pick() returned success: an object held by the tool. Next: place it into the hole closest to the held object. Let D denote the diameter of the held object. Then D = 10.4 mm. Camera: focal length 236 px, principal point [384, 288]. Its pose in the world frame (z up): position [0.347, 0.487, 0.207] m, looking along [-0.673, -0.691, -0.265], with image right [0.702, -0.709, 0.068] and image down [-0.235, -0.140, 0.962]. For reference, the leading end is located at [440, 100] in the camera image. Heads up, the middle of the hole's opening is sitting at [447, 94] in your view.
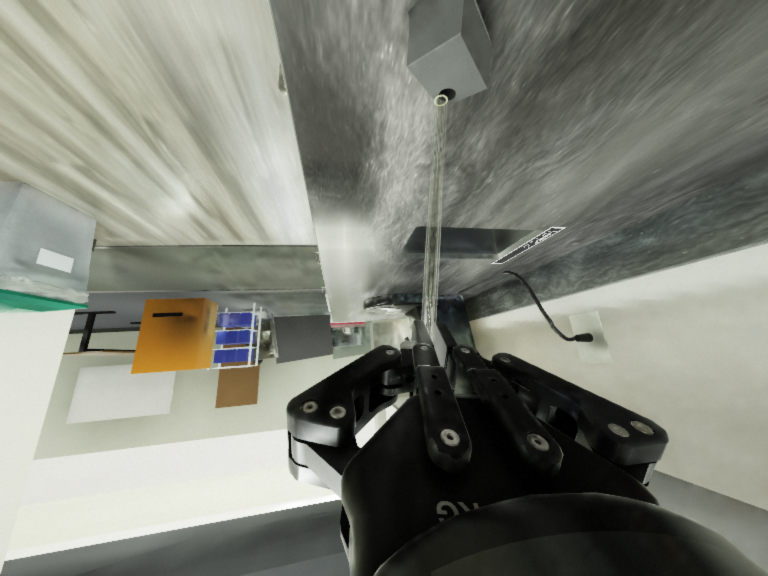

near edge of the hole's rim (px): [447, 88]
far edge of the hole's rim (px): [446, 100]
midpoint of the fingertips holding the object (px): [427, 334]
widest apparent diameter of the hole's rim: 18 px
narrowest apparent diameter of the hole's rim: 12 px
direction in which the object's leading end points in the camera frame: [0.06, -1.00, 0.05]
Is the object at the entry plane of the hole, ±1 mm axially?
yes
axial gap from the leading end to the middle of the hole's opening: 1 mm
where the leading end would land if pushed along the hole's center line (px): [440, 99]
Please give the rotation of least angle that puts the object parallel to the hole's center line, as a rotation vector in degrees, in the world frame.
[5, -5, 1]
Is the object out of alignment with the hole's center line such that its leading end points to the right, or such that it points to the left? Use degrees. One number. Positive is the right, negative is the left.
-1
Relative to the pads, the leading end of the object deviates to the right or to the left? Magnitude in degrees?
0 degrees
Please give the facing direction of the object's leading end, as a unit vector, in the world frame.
[0.25, 0.06, -0.97]
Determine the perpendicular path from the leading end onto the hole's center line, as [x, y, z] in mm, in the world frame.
[5.4, 0.7, 2.0]
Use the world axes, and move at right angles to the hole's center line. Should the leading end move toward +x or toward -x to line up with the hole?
+x
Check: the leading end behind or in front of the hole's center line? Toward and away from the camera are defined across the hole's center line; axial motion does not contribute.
behind
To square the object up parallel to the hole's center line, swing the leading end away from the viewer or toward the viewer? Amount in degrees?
7 degrees toward
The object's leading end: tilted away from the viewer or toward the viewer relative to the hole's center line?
away
